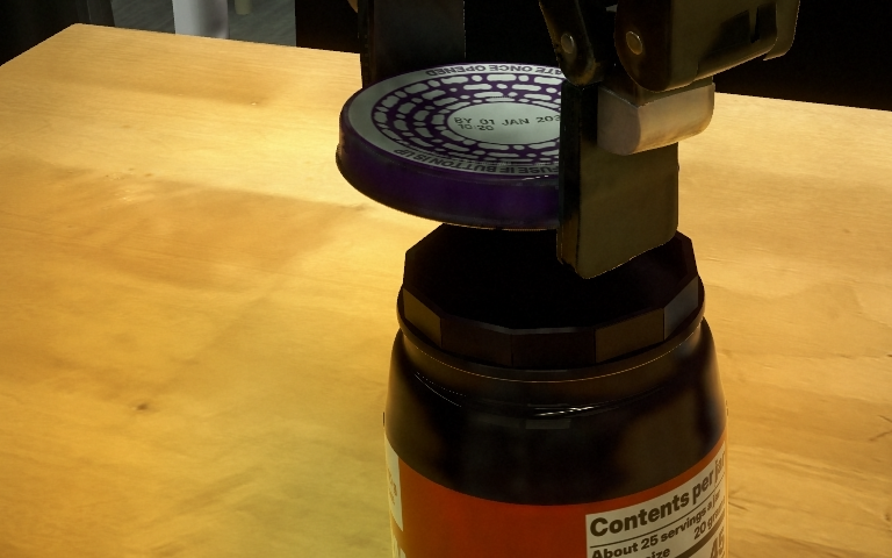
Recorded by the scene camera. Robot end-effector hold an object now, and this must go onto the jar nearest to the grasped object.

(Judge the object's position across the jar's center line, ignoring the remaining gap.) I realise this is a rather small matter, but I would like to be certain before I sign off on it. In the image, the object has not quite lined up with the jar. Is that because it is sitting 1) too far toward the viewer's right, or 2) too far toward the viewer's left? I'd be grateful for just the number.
2
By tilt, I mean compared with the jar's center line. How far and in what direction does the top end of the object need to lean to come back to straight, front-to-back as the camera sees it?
2° toward the camera
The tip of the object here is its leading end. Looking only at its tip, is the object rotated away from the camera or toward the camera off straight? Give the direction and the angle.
Toward the camera, 2°
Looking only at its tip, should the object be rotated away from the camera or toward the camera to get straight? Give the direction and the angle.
Away from the camera, 2°
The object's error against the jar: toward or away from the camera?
Away
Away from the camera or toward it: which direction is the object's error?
Away from the camera.
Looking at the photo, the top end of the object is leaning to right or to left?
right
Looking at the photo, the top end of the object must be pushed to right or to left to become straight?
left
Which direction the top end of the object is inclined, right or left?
It is inclined to the right.
